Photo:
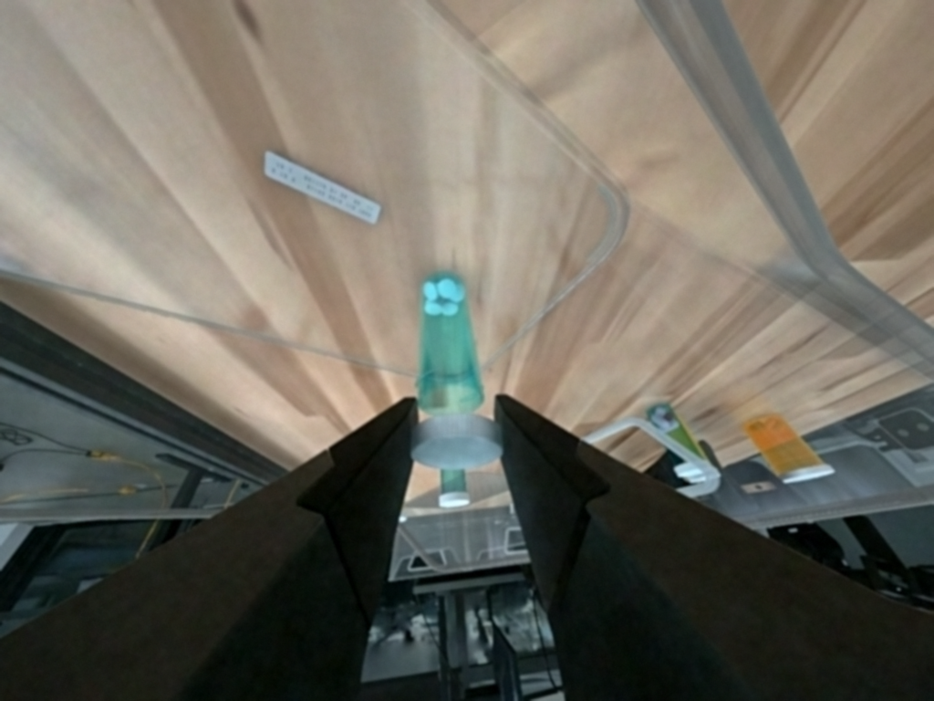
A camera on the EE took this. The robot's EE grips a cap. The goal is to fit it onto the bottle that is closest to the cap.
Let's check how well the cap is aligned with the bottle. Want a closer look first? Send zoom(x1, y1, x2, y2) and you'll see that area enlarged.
zoom(370, 300, 520, 450)
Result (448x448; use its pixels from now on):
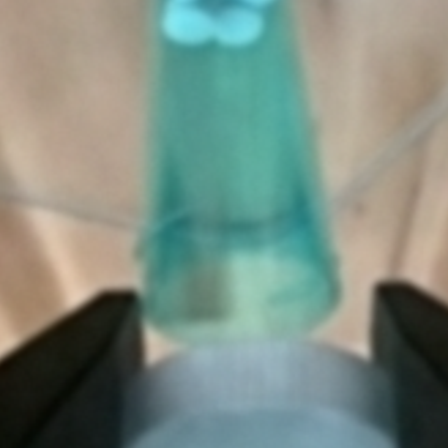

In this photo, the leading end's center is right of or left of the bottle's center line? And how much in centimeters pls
0.10 cm right

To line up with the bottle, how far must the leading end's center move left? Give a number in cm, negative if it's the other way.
0.10

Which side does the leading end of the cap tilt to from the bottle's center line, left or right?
right

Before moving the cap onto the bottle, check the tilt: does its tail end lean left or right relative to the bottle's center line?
left

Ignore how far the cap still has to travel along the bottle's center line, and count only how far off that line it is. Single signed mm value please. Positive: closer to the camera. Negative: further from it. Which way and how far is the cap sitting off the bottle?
4.8

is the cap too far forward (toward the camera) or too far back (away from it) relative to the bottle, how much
too far forward, 4.8 mm
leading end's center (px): (259, 398)
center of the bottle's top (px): (243, 306)
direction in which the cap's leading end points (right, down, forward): [-0.04, -0.76, 0.65]
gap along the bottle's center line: 1.29 cm
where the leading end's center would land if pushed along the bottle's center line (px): (250, 284)
